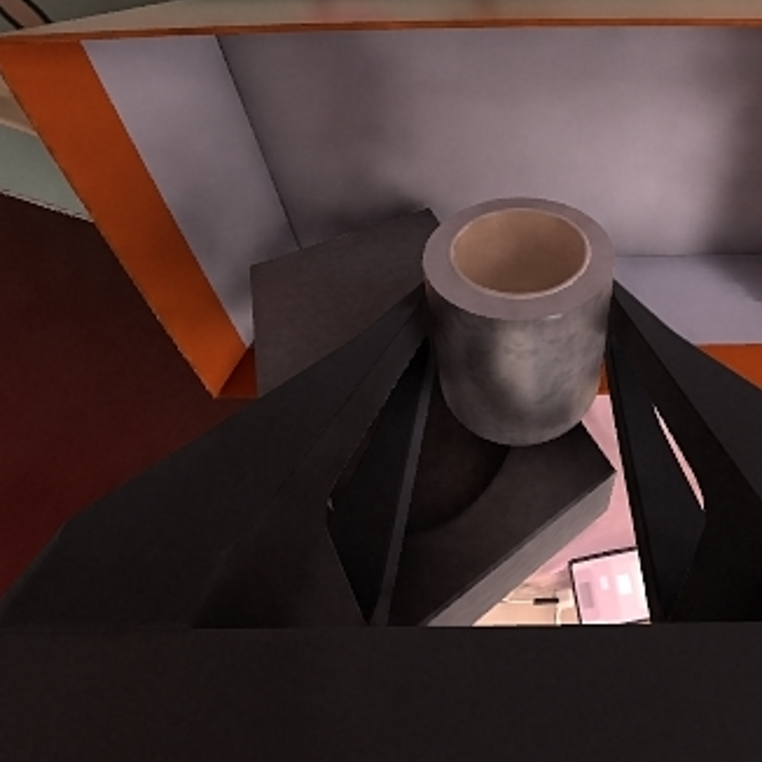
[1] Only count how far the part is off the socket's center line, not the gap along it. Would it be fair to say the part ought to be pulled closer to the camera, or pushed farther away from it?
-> pulled
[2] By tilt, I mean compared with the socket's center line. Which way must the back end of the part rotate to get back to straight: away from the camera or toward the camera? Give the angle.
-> Toward the camera, 3°
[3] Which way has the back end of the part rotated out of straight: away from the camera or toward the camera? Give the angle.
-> Away from the camera, 3°
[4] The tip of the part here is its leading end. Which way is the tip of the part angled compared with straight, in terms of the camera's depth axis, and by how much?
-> Toward the camera, 3°
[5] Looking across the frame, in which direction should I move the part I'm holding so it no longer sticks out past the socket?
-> To the left.
